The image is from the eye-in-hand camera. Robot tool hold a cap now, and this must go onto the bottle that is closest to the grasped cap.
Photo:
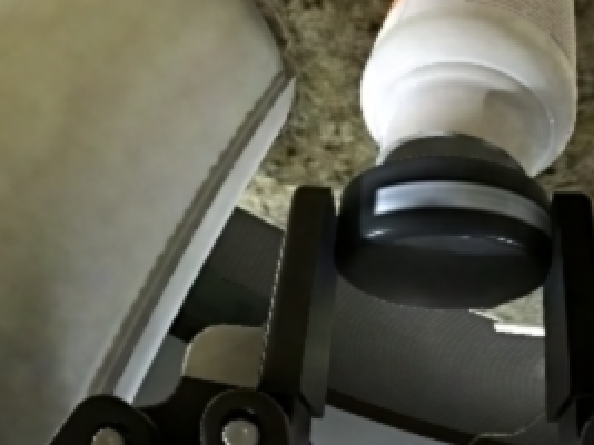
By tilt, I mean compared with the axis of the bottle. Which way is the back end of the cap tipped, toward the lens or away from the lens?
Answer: Away from the lens
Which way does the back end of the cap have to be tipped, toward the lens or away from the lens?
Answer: Toward the lens
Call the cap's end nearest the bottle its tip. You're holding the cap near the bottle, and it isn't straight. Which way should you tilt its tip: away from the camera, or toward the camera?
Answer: away
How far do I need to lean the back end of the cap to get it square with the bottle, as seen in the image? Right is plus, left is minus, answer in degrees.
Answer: -9°
